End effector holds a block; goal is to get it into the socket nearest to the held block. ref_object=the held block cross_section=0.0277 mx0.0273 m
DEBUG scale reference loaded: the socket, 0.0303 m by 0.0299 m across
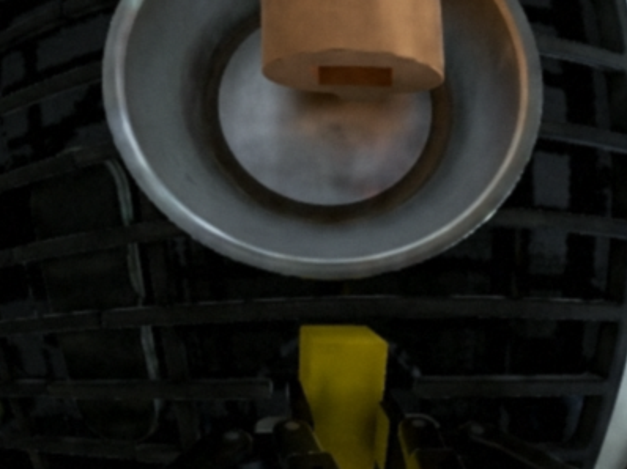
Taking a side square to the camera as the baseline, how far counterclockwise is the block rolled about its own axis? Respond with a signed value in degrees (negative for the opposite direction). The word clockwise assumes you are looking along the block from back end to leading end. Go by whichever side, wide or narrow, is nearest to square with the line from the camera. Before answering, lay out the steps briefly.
Across its leading end, its midline runs from (304, 333) to (376, 333)
Square to the camera, that would run from (304, 331) to (378, 335)
So it's rolled about 14° clockwise
Final answer: -14
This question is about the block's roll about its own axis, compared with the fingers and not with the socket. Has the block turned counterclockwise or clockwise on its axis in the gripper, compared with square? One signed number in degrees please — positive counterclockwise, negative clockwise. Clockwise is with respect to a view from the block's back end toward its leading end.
-3
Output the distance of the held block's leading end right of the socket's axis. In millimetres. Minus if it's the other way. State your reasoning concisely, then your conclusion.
Leading end at (341, 332), socket at (353, 76)
Gap along the axis ≈ 96.8 mm
Pushed straight in, it lands at (347, 61)
Its miss has a component of 4.9 px left
Scale that way ≈ 2.83 px/mm
Offset = 4.9 / 2.83 = 1.7 mm
Final answer: -1.7
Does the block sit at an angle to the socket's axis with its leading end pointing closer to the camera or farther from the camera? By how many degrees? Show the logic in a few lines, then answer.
Leading end at (341, 332)
30 mm back along its center line: (337, 408)
If it were straight, that would be at (336, 404)
The difference has a component of 4.0 px closer to the camera
At about 1.25 px/mm, that's 4.0 / 1.25 = 3.2 mm
Its back end leans asin(3.2 / 30) = 6° that way, so its leading end points farther from the camera
Final answer: Farther, 6 degrees
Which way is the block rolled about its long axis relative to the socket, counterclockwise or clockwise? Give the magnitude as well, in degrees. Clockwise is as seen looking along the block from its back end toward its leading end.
Clockwise, 18 degrees
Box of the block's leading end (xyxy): [299, 324, 388, 342]
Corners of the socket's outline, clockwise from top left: (307, 66), (394, 67), (392, 87), (319, 85)
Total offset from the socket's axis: 20.7 mm
